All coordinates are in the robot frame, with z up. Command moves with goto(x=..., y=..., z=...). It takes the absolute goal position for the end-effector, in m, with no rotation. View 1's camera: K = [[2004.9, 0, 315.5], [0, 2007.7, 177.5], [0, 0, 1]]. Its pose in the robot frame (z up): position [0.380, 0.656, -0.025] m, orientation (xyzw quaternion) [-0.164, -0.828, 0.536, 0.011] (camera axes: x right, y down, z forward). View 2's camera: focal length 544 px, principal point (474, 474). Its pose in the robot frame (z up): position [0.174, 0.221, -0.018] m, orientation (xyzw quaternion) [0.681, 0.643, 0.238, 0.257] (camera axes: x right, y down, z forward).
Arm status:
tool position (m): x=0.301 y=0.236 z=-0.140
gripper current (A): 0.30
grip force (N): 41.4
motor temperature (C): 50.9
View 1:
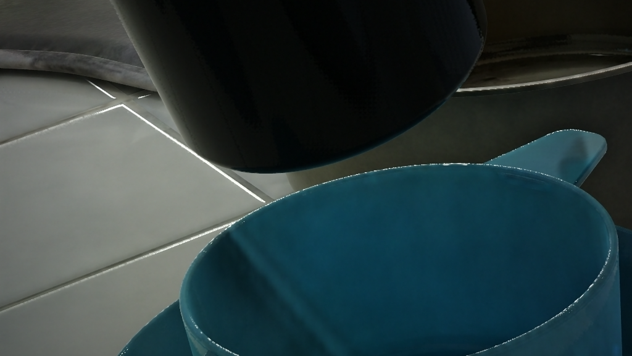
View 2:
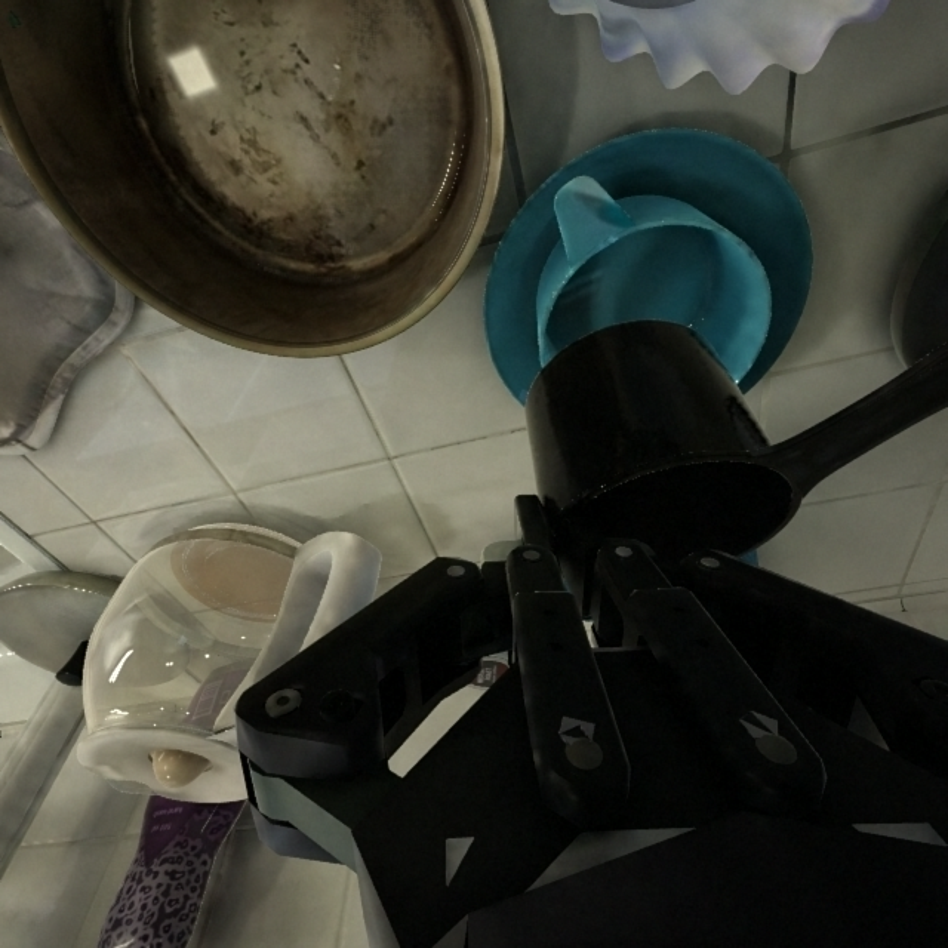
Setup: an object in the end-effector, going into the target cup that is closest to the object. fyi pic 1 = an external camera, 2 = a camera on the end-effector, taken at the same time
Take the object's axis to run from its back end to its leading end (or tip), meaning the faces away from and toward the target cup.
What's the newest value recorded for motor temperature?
50.9 C
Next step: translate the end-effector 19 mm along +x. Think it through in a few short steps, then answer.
Now at x=0.301 y=0.236 z=-0.140
Move by x=0.019 y=0.000 z=0.000
x: 0.301 + 0.019 = 0.320
y: 0.236 + 0.000 = 0.236
z: -0.140 + 0.000 = -0.140
So: goto(x=0.320, y=0.236, z=-0.140)
